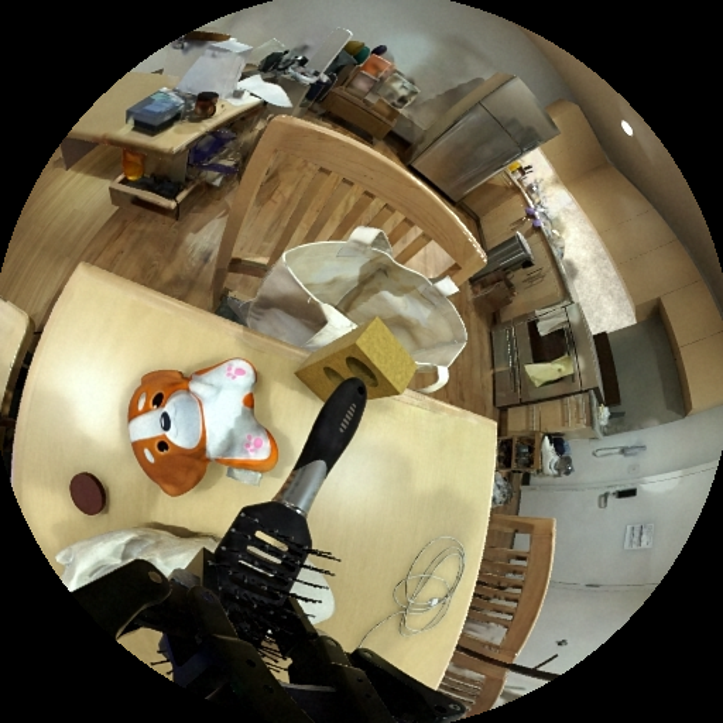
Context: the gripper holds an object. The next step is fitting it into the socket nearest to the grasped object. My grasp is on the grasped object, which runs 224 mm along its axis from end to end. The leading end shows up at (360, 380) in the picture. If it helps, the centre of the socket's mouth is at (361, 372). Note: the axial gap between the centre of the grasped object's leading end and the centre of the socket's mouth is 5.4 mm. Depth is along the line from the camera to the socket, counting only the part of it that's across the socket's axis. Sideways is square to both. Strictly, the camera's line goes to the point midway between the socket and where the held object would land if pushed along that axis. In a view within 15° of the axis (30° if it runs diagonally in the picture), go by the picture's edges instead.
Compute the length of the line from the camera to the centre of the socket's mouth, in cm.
20.1 cm
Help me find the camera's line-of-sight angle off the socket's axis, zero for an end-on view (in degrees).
59°
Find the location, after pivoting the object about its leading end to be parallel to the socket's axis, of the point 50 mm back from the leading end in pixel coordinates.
(324, 431)
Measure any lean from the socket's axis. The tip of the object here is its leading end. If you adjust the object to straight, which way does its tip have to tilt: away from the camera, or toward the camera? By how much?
Toward the camera, 13 degrees
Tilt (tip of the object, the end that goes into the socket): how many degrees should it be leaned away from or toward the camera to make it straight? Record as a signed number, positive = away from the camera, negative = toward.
-13°
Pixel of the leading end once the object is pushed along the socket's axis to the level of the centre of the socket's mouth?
(364, 375)
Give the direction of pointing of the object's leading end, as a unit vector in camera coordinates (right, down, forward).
[0.34, -0.60, 0.72]
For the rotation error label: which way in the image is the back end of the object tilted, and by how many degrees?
Right, 6°
